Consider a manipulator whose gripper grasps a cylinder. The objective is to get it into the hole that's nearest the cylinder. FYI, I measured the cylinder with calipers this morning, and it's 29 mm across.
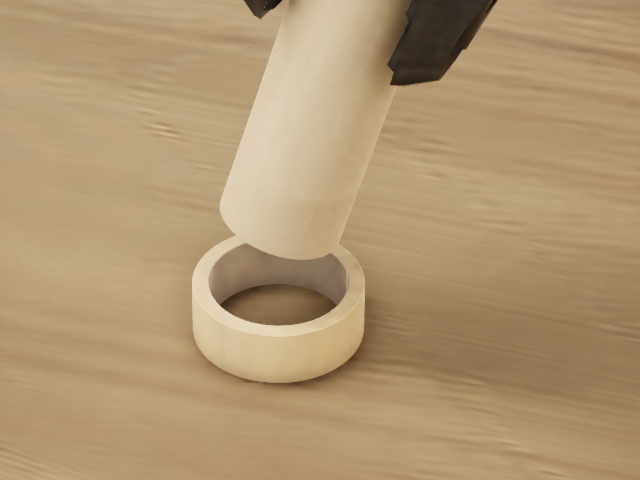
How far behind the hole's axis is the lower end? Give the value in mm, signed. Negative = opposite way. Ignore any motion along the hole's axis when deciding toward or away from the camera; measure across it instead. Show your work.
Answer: Lower end at (279, 222), hole at (278, 280)
Gap along the axis ≈ 17.4 mm
Pushed straight in, it lands at (279, 280)
Its miss has a component of 0.1 px toward the viewer
Scale that way ≈ 2.66 px/mm
Offset = 0.1 / 2.66 = 0.0 mm
Answer: 0.0
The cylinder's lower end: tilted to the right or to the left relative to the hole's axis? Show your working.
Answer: Lower end at (279, 222)
50 mm back along its center line: (344, 41)
If it were straight, that would be at (279, 41)
The difference has a component of 64.4 px to the right
At about 4.54 px/mm, that's 64.4 / 4.54 = 14.2 mm
Its tail end leans asin(14.2 / 50) = 16° that way, so its lower end points to the left
Answer: left
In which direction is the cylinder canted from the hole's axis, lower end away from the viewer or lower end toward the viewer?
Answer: toward
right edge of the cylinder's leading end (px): (339, 236)
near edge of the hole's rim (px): (278, 325)
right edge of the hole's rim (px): (348, 280)
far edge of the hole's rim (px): (278, 237)
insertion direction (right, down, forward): [-0.01, 0.79, 0.61]
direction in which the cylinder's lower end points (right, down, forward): [-0.29, 0.79, 0.53]
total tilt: 17 degrees
